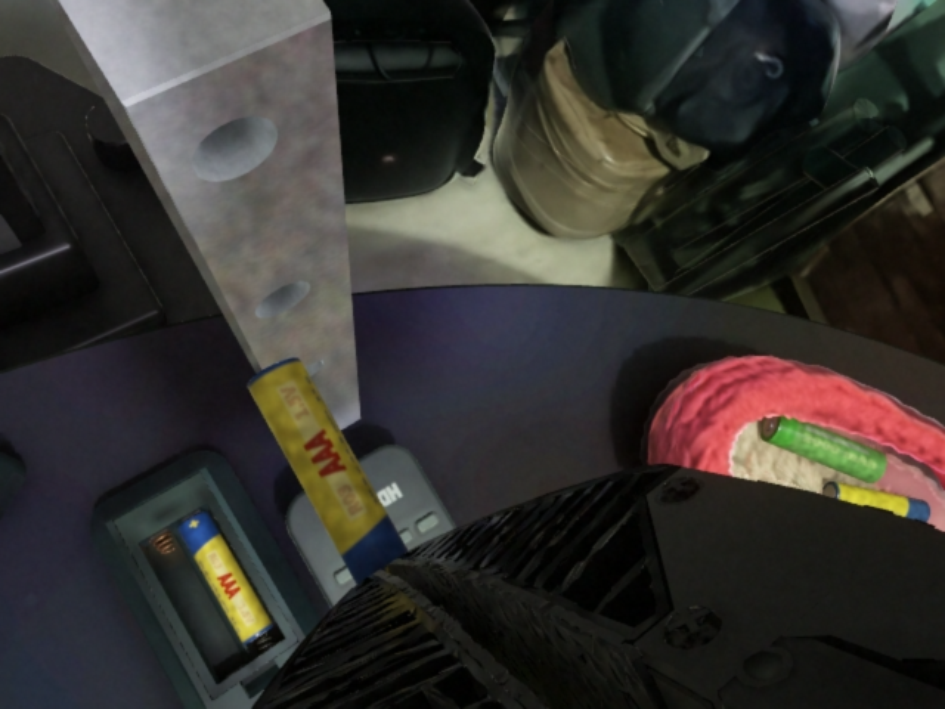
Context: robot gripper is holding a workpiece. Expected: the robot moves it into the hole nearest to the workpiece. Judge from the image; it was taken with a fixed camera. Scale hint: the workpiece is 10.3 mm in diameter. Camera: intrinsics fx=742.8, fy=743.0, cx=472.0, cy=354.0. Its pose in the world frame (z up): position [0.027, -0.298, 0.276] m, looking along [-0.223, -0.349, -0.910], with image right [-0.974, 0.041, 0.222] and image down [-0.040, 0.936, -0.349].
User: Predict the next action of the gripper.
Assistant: Tilt the workpiece's tail end 2° right and 4° toward the camera, pivoting on its leading end. Shift the workpiece 8.3 mm right and 4.2 mm away from the camera. Then push it straight in.
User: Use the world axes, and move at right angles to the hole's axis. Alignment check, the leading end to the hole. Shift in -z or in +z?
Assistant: -z
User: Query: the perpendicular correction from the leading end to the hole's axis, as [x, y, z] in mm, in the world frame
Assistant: [-7.6, -4.7, -2.7]
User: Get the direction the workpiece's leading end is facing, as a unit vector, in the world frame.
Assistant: [0.50, -0.86, 0.08]
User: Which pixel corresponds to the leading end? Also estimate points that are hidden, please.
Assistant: (272,370)
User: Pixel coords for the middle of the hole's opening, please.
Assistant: (283,299)
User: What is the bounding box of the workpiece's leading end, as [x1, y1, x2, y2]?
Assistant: [245, 355, 298, 385]
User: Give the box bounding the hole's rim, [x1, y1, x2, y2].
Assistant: [255, 281, 310, 318]
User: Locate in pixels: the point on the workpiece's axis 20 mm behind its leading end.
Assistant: (326,467)
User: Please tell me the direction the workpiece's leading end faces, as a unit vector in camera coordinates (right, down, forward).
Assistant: [-0.51, -0.85, 0.11]
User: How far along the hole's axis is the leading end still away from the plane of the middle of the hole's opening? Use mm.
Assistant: 12.3 mm
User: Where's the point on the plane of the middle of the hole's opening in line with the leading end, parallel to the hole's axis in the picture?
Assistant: (238,315)
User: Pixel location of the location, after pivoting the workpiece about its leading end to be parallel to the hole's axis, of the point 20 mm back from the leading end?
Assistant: (330,464)
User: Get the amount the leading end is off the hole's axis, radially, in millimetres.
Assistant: 9.3 mm
